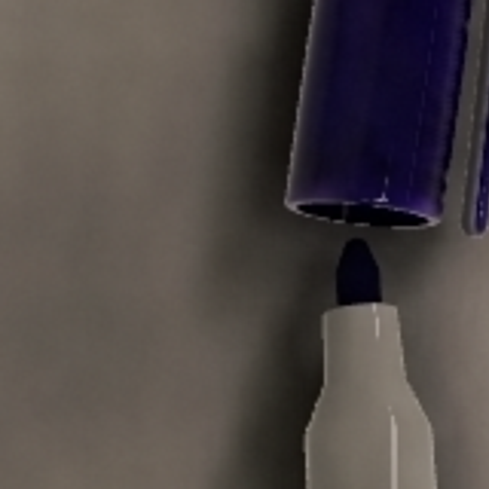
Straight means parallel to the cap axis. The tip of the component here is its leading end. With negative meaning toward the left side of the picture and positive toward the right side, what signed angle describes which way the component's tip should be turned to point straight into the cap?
+11.5°

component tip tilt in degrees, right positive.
-11.5

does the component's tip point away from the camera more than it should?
yes

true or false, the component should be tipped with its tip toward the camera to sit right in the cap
true

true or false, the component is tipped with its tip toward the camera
false
